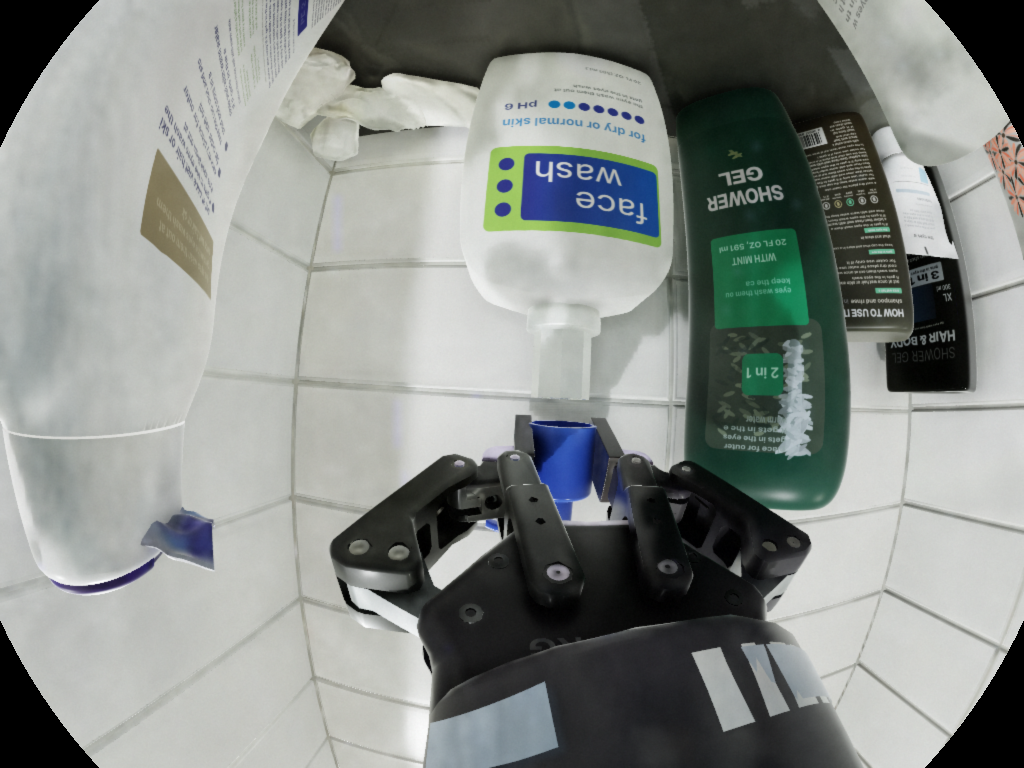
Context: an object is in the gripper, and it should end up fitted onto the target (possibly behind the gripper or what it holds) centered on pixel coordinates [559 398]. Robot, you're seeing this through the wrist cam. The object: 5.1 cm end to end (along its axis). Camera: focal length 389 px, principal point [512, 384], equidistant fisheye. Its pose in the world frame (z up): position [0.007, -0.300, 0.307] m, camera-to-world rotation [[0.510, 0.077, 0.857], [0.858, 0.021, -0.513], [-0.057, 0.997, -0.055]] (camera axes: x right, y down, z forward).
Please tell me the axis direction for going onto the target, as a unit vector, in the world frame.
[0.00, 0.00, -1.00]

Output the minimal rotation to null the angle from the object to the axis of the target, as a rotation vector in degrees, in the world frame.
[-1, -3, 0]

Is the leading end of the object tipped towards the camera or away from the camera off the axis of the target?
Towards

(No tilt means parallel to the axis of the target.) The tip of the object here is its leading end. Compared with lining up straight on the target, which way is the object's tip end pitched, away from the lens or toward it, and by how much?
Toward the lens, 3.4°

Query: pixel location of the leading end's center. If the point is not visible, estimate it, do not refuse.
[562, 423]

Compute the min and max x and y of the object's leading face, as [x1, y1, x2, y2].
[527, 420, 596, 428]

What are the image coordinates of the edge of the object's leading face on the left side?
[527, 421]

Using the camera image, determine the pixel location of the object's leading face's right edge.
[597, 425]

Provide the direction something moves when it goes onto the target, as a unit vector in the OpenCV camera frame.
[0.06, -1.00, 0.06]

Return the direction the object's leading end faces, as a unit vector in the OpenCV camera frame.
[0.05, -1.00, 0.00]

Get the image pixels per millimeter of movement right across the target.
2.3

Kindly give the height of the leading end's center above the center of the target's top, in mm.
10.8

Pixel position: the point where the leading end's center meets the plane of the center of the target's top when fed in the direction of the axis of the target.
[563, 398]
